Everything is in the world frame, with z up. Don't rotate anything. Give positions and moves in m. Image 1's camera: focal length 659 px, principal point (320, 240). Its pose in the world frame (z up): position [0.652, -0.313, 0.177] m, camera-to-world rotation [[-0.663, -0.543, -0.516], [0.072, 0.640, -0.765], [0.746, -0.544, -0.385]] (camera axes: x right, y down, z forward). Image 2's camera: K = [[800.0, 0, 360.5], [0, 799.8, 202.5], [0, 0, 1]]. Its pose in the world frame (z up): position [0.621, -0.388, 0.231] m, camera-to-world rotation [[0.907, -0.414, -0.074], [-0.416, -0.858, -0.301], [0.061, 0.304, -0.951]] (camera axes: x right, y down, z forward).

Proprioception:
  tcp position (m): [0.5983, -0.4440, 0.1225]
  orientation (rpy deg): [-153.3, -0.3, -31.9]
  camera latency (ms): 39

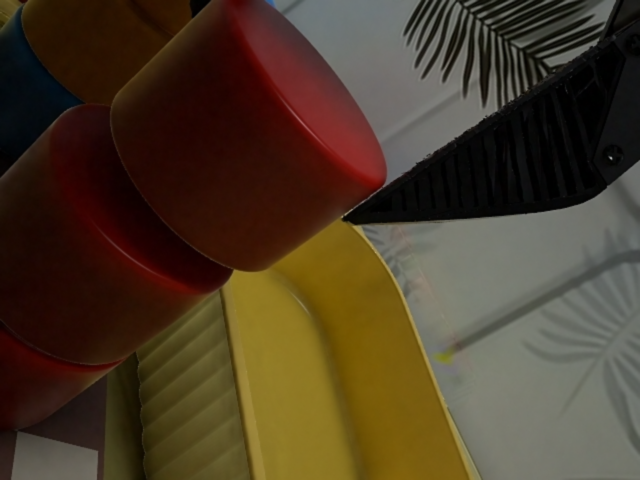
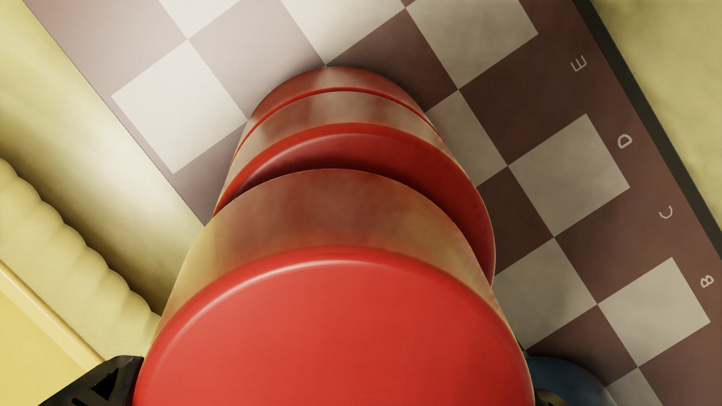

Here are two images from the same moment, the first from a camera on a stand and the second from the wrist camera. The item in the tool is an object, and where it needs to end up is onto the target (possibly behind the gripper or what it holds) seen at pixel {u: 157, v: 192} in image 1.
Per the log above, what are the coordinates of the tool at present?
[0.5983, -0.4440, 0.1225]
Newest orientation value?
[-153.3, -0.3, -31.9]
